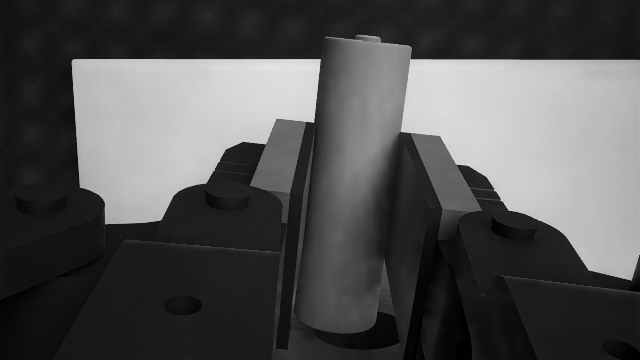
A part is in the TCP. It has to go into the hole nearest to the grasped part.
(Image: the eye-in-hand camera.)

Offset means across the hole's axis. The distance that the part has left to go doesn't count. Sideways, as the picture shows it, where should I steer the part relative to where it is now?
Further right

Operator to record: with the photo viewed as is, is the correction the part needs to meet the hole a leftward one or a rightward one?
Rightward

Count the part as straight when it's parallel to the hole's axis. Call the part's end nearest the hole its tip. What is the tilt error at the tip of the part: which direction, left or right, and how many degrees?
Left, 7°
